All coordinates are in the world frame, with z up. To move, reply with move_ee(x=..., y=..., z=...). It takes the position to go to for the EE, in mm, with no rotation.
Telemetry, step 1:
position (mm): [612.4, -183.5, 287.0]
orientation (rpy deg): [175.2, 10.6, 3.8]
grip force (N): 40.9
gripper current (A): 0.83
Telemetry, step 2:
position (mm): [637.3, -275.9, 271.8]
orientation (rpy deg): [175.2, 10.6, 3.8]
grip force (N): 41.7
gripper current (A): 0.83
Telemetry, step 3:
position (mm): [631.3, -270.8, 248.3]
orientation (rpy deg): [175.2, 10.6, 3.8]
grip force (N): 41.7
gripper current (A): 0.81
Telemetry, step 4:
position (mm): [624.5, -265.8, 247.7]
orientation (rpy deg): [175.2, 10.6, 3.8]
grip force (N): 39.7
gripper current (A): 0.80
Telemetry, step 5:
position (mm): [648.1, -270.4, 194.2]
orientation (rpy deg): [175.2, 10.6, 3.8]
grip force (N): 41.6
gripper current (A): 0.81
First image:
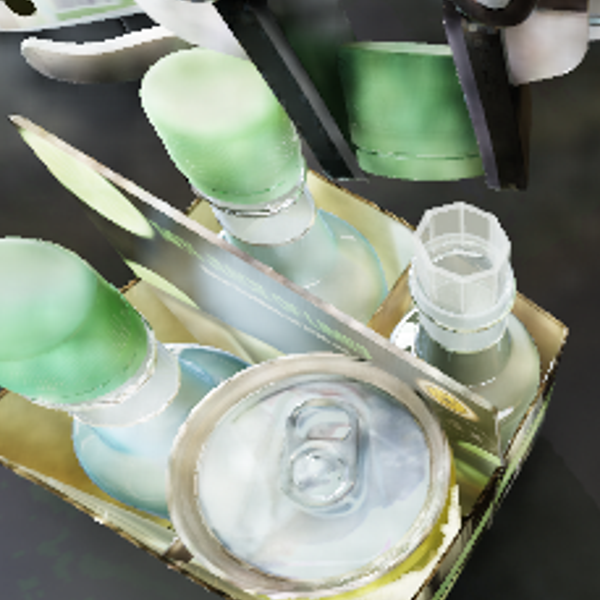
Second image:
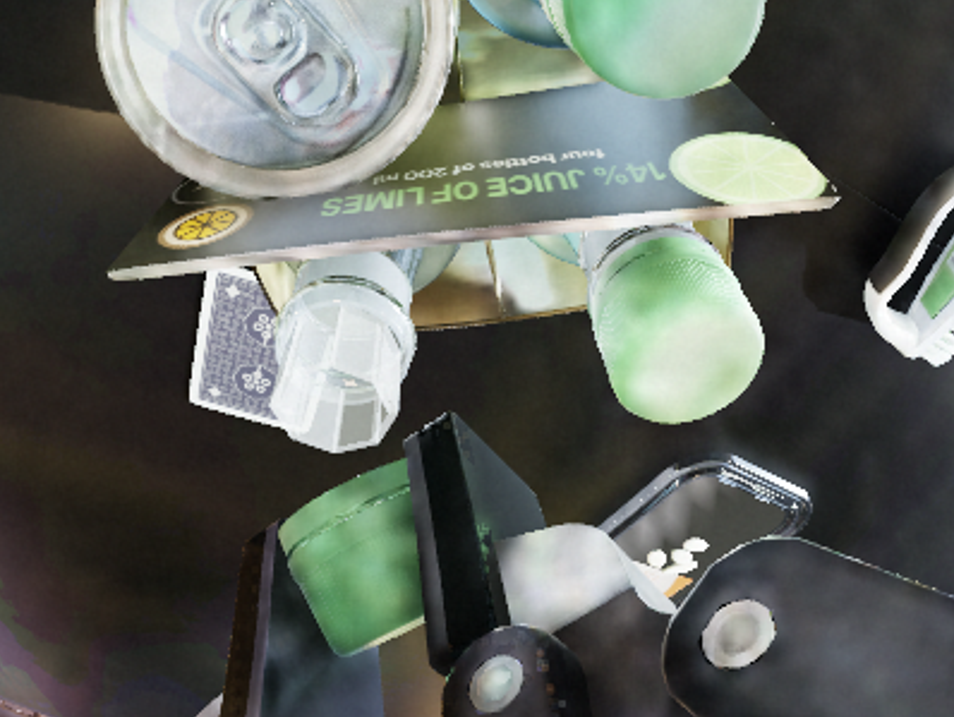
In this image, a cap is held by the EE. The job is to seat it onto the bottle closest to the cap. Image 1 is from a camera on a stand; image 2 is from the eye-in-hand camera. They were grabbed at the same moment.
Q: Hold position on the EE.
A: move_ee(x=648.1, y=-270.4, z=194.2)

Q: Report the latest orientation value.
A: [175.2, 10.6, 3.8]

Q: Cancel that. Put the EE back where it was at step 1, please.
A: move_ee(x=612.4, y=-183.5, z=287.0)
